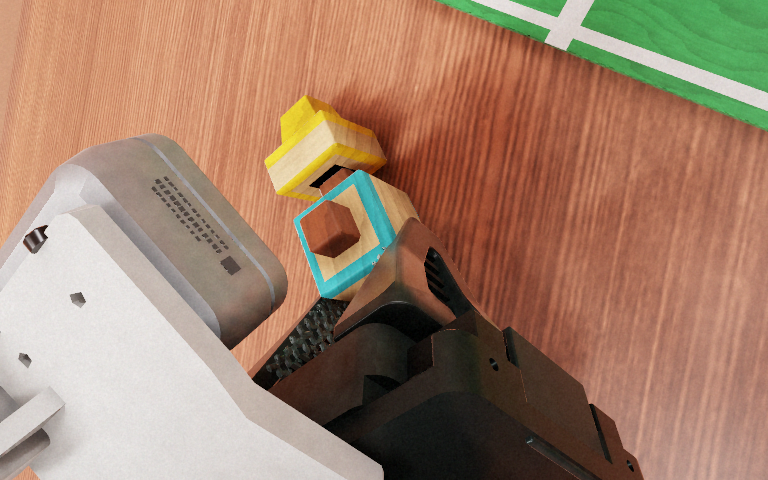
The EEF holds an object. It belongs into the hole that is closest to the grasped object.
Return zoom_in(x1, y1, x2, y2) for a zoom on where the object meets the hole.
zoom_in(280, 150, 430, 300)
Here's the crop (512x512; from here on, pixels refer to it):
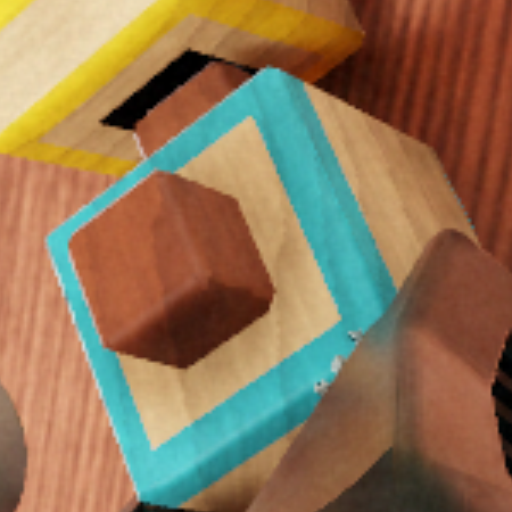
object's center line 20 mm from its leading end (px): (271, 255)
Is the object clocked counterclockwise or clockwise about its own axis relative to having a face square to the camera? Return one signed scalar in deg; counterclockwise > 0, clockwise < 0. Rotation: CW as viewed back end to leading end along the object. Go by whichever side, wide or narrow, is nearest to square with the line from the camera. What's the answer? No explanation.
26
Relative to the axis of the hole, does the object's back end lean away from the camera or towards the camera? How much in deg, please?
5 degrees towards
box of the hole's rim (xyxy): [96, 48, 270, 143]
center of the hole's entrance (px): (184, 98)
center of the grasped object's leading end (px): (206, 103)
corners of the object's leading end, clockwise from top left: (121, 122), (215, 48), (288, 85), (197, 154)
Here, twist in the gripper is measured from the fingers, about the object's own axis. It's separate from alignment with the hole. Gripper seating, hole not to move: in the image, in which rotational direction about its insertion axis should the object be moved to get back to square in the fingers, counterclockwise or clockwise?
Counterclockwise
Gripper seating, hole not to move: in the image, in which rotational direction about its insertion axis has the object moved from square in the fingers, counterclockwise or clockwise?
Clockwise
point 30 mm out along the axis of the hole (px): (286, 338)
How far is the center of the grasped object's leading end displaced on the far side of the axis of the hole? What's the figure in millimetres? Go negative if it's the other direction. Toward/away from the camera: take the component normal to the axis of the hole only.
0
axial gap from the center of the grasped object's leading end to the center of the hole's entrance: 2 mm
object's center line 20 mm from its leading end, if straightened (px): (274, 261)
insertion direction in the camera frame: [-0.38, -0.86, 0.34]
